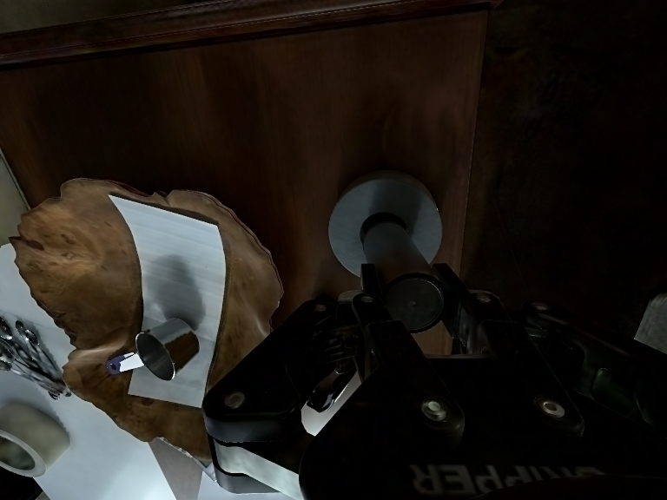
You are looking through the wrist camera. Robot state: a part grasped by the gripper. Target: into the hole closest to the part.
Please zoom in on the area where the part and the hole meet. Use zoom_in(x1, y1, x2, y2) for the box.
zoom_in(280, 180, 440, 340)
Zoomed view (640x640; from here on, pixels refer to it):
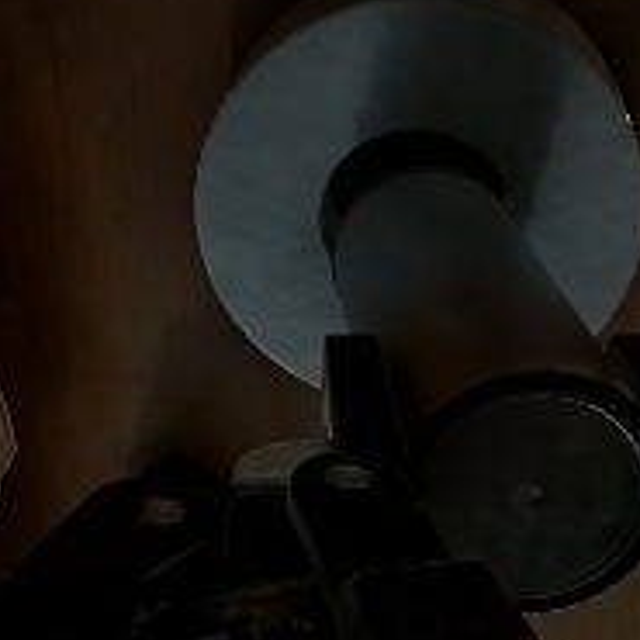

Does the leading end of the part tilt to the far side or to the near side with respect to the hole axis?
far side

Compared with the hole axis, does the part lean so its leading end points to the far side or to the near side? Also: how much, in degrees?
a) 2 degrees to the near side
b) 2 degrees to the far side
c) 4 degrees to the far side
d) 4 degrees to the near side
c

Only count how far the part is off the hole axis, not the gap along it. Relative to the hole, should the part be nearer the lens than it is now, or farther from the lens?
Nearer

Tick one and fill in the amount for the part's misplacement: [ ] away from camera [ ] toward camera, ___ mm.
Away from camera, 4.3 mm

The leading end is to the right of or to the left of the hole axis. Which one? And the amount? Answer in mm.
right, 2.2 mm

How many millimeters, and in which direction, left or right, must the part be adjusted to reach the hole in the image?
2.2 mm, left

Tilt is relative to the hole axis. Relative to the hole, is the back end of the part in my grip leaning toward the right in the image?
Yes
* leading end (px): (424, 256)
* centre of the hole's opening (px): (413, 220)
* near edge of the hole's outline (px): (419, 129)
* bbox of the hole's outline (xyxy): [319, 129, 510, 304]
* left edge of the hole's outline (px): (319, 215)
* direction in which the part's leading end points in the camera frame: [0.00, -0.37, 0.93]
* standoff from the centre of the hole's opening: 5.8 mm
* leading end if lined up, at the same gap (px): (412, 233)
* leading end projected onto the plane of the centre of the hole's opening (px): (425, 242)
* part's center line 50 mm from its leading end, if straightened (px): (417, 405)
